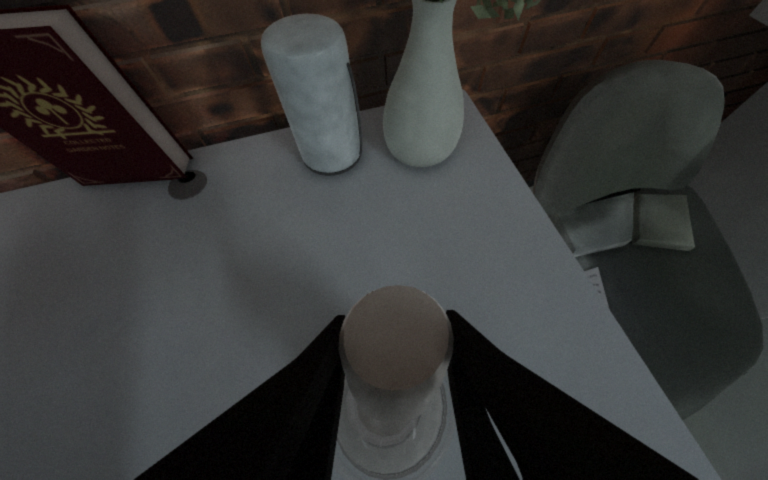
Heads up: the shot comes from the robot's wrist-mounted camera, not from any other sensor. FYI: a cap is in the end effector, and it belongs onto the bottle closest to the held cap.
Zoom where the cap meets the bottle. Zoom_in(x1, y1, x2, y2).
zoom_in(290, 260, 500, 470)
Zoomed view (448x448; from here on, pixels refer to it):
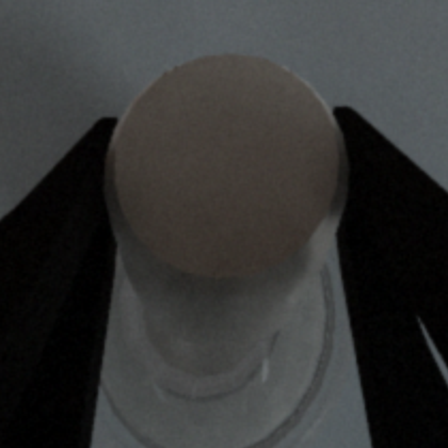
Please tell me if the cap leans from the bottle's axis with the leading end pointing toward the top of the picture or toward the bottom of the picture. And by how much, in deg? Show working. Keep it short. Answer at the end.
Leading end at x=224, y=226
20 mm back along its center line: x=225, y=181
If it were straight, that would be at x=224, y=210
The difference has a component of 30.0 px toward the top of the picture
At about 6.92 px/mm, that's 30.0 / 6.92 = 4.3 mm
Its rear end leans asin(4.3 / 20) = 12° that way, so its leading end points toward the bottom of the picture
Answer: 12° down
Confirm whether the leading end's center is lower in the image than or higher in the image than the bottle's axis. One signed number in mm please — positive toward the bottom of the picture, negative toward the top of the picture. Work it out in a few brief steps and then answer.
Leading end at x=224, y=226, bottle at x=199, y=302
Gap along the axis ≈ 24.0 mm
Pushed straight on, it lands at x=224, y=240
Its miss has a component of 61.5 px toward the top of the picture
Scale that way ≈ 5.4 px/mm
Offset = 61.5 / 5.4 = 11.4 mm
Answer: -11.4
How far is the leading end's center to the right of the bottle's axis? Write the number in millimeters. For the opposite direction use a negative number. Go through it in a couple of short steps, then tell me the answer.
Leading end at x=224, y=226, bottle at x=199, y=302
Gap along the axis ≈ 24.0 mm
Pushed straight on, it lands at x=224, y=240
Its miss has a component of 25.8 px right
Scale that way ≈ 4.87 px/mm
Offset = 25.8 / 4.87 = 5.3 mm
Answer: +5.3
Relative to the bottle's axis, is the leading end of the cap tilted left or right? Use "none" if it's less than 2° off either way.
none
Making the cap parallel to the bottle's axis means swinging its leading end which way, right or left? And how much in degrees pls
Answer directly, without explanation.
1° right
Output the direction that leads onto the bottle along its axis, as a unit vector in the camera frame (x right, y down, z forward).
[0.03, 0.48, 0.88]
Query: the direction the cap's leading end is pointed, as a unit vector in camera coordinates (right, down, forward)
[0.02, 0.66, 0.75]
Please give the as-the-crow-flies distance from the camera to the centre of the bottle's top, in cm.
14.8 cm
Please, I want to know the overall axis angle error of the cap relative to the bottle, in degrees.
13
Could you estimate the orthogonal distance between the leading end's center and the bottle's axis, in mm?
12.6
